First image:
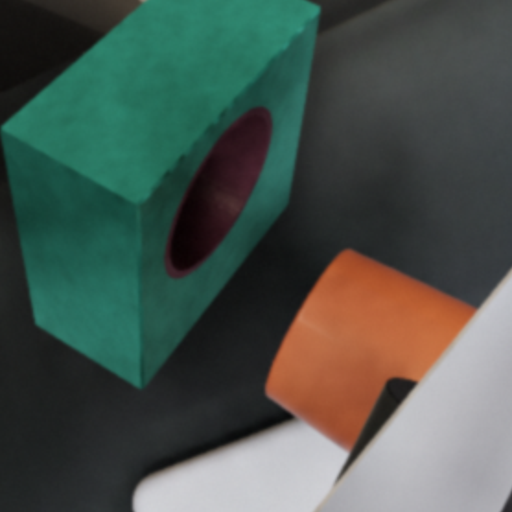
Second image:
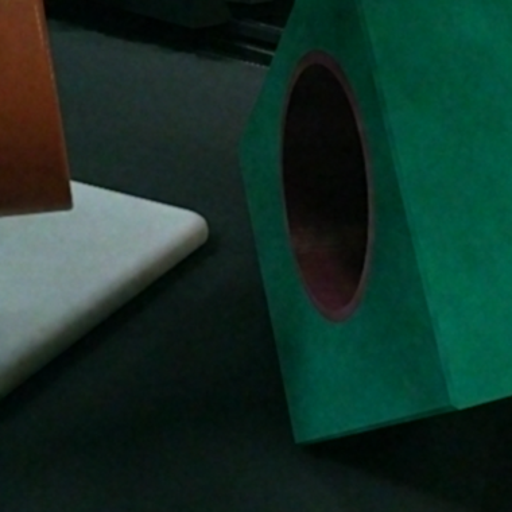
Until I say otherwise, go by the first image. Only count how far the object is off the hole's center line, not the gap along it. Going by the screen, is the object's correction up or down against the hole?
The correction is up on the screen.
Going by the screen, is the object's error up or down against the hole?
The error is down on the screen.
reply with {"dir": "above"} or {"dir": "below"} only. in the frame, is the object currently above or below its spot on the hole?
{"dir": "below"}
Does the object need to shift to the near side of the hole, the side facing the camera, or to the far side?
far
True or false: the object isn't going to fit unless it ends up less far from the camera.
False
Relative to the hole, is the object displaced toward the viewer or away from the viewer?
Toward the viewer
